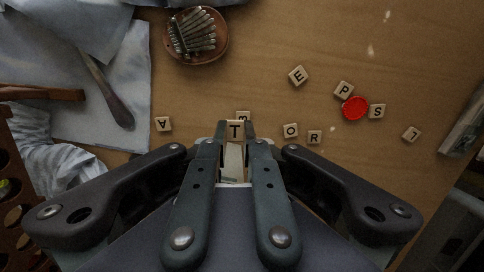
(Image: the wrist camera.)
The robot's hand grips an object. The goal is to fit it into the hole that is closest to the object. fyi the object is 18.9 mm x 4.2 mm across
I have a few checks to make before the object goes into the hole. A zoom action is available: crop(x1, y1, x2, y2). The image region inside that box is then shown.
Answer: crop(180, 90, 280, 190)
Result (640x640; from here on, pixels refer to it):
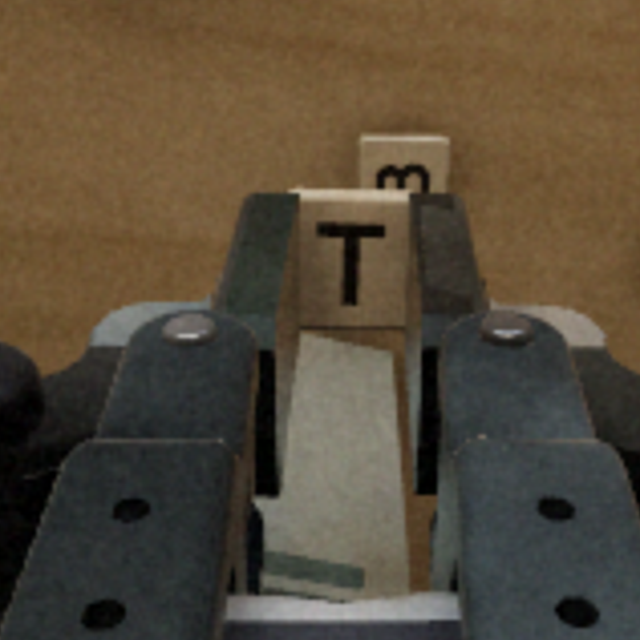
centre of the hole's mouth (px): (293, 566)
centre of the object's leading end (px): (351, 327)
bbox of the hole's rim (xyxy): [219, 542, 363, 591]
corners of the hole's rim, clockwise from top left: (224, 542), (363, 567), (363, 591), (219, 565)
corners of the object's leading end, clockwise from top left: (284, 322), (419, 324), (420, 333), (281, 331)
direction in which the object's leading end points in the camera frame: [-0.03, 0.96, 0.27]
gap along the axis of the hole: 35 mm
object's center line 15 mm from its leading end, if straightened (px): (376, 225)
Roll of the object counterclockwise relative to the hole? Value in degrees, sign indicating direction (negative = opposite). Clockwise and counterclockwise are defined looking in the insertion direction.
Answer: -0.6
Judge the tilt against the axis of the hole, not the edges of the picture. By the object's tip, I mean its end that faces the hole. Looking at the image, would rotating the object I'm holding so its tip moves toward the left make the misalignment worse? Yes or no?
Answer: No
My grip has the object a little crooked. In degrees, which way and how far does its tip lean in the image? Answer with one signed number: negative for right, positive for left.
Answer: -12.0°
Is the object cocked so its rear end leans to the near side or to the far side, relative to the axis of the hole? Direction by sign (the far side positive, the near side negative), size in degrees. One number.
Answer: 3.2
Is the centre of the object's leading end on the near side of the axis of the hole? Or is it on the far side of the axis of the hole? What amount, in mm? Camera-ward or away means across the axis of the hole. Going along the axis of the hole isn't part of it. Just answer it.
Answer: far side, 6 mm
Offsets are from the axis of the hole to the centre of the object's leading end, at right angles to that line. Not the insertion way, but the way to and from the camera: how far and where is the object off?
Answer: 6 mm too far from the camera
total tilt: 12.4 deg
